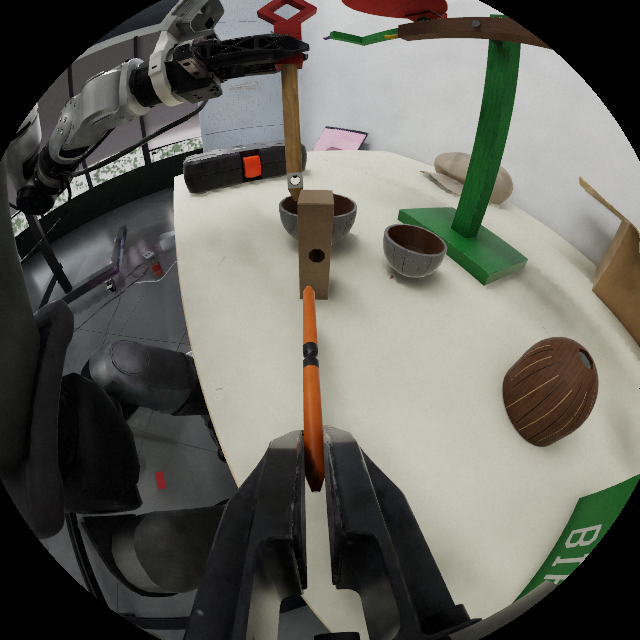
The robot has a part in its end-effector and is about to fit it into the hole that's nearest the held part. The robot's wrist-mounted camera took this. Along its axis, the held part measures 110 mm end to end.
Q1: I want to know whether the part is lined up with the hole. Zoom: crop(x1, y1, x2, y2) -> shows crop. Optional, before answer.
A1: crop(260, 220, 370, 330)
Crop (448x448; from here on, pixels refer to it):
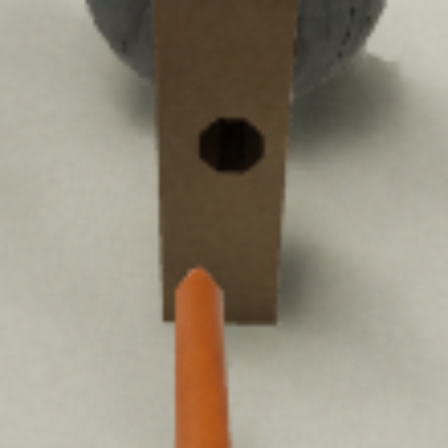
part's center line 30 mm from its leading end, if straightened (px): [188, 429]
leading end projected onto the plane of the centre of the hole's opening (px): [204, 171]

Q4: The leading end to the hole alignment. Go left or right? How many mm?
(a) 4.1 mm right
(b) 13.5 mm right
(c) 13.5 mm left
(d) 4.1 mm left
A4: a

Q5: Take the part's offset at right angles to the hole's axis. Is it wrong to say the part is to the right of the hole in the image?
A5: Yes
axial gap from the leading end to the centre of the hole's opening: 27.1 mm
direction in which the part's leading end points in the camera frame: [-0.05, -0.65, 0.76]
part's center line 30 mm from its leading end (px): [201, 407]
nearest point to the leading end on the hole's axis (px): [227, 248]
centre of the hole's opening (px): [231, 146]

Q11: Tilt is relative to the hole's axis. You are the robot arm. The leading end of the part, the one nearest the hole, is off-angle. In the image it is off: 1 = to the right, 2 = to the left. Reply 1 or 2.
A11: 2

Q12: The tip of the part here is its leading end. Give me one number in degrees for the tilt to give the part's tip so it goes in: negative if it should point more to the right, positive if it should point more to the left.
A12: -3°

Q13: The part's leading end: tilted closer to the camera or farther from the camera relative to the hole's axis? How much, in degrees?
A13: farther, 7°

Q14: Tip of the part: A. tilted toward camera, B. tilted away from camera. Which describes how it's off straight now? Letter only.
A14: B

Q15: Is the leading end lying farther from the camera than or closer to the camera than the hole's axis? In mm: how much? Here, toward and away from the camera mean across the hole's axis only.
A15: farther, 5.3 mm
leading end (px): [198, 275]
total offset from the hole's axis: 6.7 mm
